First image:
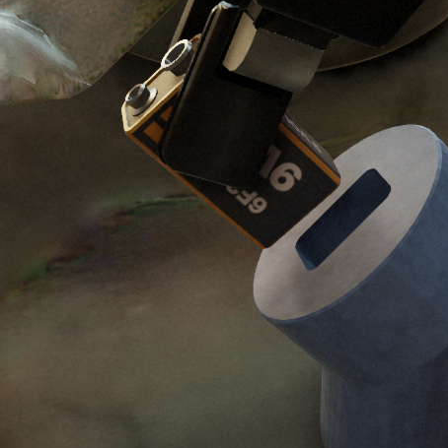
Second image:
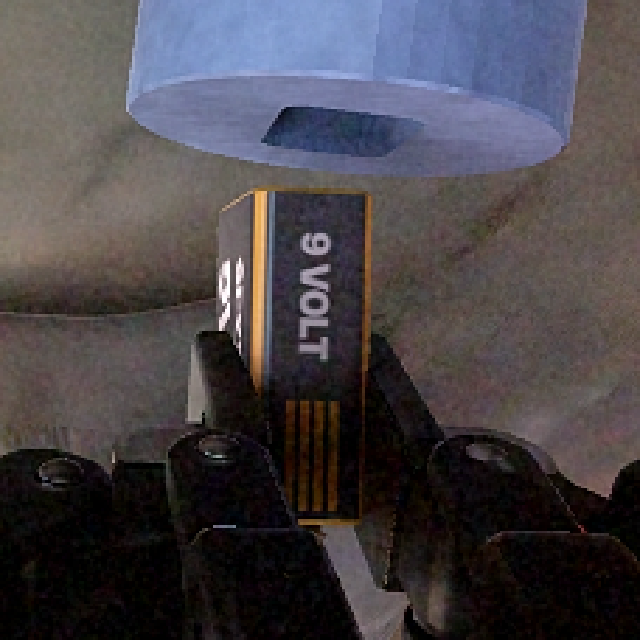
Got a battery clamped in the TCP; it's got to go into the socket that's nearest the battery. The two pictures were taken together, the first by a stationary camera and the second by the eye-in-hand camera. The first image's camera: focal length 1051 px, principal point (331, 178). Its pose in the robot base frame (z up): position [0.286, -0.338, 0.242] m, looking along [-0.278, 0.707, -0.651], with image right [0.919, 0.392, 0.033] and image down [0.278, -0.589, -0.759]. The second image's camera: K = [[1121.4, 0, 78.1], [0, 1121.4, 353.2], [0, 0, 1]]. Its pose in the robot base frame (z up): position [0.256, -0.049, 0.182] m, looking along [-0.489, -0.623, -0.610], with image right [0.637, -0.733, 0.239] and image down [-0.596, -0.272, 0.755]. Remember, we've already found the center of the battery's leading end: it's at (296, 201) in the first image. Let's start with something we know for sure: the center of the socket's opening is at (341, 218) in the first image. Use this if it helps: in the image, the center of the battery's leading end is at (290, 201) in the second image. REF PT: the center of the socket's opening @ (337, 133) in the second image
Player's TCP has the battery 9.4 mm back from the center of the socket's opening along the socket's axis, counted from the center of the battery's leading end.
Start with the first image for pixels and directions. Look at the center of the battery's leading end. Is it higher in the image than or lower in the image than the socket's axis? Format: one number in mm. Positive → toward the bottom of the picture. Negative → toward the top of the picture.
+4.4
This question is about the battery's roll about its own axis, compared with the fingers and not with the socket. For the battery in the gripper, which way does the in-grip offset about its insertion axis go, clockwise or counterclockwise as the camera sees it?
clockwise
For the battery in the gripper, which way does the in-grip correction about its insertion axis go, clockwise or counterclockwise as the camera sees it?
counterclockwise
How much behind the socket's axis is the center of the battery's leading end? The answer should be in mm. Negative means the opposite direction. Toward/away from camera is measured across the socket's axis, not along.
+5.0
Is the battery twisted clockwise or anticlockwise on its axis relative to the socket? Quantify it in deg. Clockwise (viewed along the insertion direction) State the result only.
7° clockwise
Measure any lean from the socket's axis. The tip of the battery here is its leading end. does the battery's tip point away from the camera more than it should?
yes
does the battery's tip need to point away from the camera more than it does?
no
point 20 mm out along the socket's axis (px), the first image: (284, 165)
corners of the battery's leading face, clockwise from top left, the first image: (251, 219), (328, 150), (345, 183), (263, 254)
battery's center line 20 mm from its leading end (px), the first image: (240, 151)
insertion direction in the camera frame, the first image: [0.67, 0.63, 0.40]
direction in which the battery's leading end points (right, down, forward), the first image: [0.63, 0.60, 0.50]
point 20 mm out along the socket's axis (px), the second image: (318, 275)
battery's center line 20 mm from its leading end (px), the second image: (287, 339)
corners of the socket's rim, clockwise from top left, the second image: (286, 103), (431, 121), (380, 159), (258, 144)
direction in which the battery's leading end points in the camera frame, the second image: [0.03, -1.00, 0.01]
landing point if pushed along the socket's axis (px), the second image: (299, 136)
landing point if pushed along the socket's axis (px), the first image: (322, 225)
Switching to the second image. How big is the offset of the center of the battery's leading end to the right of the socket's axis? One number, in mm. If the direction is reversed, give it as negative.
-5.2
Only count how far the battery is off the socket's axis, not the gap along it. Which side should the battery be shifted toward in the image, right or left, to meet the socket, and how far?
Right, 5.2 mm
